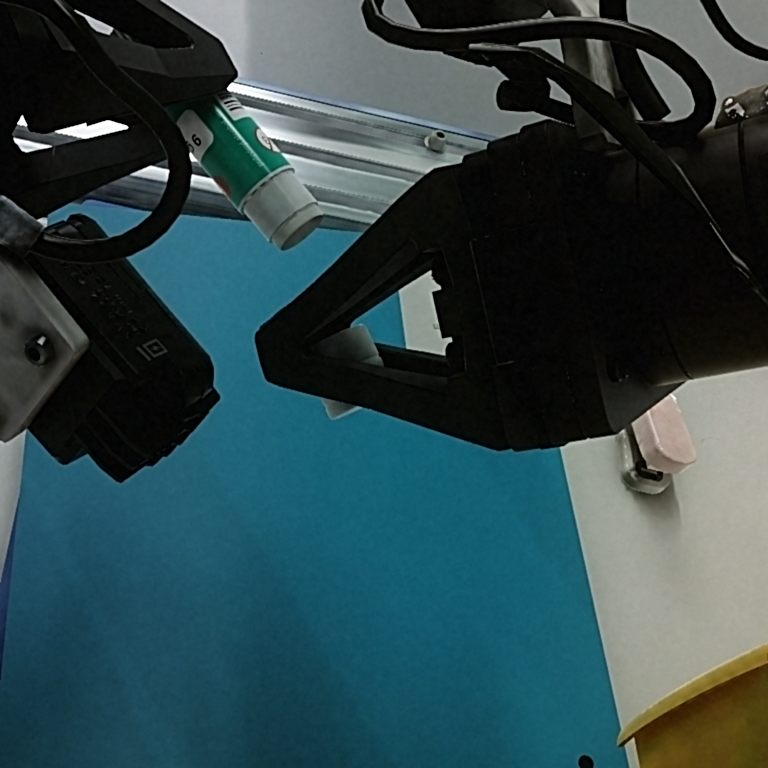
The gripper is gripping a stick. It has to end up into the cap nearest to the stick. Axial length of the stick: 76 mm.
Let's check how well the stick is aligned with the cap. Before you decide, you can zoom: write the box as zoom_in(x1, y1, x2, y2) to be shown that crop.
zoom_in(80, 10, 480, 410)
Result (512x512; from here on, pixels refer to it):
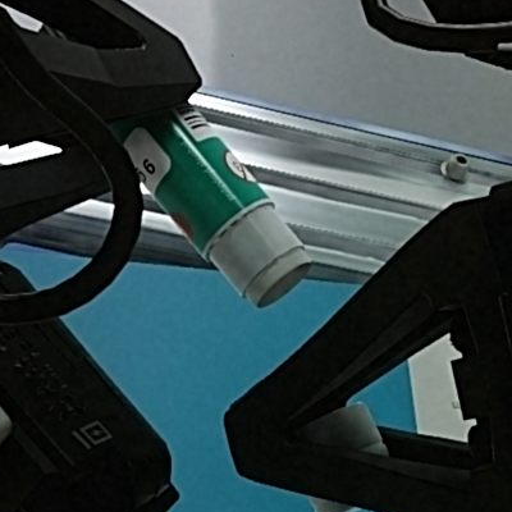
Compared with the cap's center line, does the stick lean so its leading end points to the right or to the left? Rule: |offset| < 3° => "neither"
right
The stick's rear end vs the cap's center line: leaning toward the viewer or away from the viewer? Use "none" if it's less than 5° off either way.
none
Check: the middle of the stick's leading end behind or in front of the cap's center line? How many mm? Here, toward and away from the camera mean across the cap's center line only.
Hard to tell from this view: probably between 6 mm in front and 4 mm behind. A closer look or another angle would help.
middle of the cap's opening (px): (323, 422)
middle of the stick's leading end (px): (285, 286)
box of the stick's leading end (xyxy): [257, 262, 313, 310]
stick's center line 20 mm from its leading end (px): (226, 216)
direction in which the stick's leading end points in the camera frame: [0.64, 0.77, -0.06]
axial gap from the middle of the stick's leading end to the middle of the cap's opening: 30 mm
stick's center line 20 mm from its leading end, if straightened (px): (246, 203)
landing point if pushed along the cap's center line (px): (344, 412)
